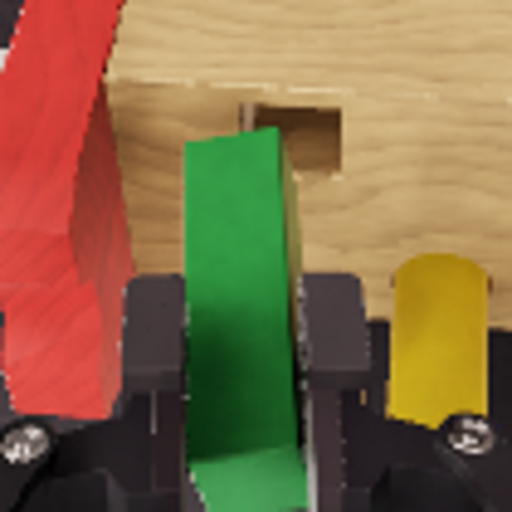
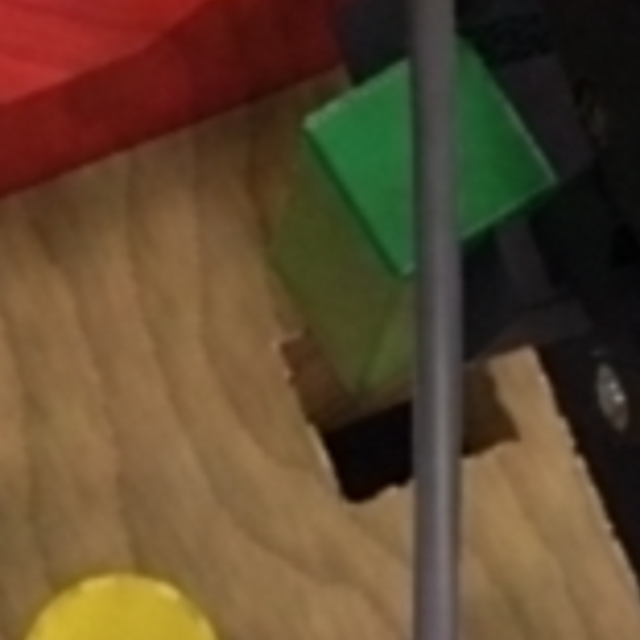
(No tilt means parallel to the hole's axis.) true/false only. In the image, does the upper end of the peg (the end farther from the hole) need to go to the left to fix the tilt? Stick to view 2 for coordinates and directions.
true

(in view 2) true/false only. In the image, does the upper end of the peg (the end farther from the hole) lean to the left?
false

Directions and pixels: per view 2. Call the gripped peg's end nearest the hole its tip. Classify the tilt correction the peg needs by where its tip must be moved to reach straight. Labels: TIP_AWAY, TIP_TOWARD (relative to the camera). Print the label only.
TIP_TOWARD

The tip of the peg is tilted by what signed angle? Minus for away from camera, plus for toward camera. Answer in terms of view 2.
-8°

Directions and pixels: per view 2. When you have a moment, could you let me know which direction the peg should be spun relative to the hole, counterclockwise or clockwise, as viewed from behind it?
Clockwise

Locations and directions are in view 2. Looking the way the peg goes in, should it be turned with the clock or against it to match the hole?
With it

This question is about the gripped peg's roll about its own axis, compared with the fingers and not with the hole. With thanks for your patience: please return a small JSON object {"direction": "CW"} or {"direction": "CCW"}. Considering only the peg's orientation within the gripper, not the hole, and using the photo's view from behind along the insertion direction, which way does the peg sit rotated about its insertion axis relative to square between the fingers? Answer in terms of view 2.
{"direction": "CCW"}

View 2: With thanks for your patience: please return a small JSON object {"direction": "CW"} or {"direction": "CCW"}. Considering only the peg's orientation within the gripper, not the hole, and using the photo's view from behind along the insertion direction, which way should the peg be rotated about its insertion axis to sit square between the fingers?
{"direction": "CW"}

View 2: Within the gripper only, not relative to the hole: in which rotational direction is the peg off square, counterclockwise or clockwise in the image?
Counterclockwise

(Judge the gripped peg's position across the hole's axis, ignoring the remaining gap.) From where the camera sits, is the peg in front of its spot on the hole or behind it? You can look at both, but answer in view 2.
behind

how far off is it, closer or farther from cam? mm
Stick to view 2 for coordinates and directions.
farther, 7 mm

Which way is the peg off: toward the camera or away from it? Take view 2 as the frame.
Away from the camera, 7 mm.

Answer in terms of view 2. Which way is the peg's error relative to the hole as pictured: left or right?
Left

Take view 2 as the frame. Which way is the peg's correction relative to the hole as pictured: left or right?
Right

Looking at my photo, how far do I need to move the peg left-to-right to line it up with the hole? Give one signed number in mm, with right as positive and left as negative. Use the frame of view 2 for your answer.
+1 mm
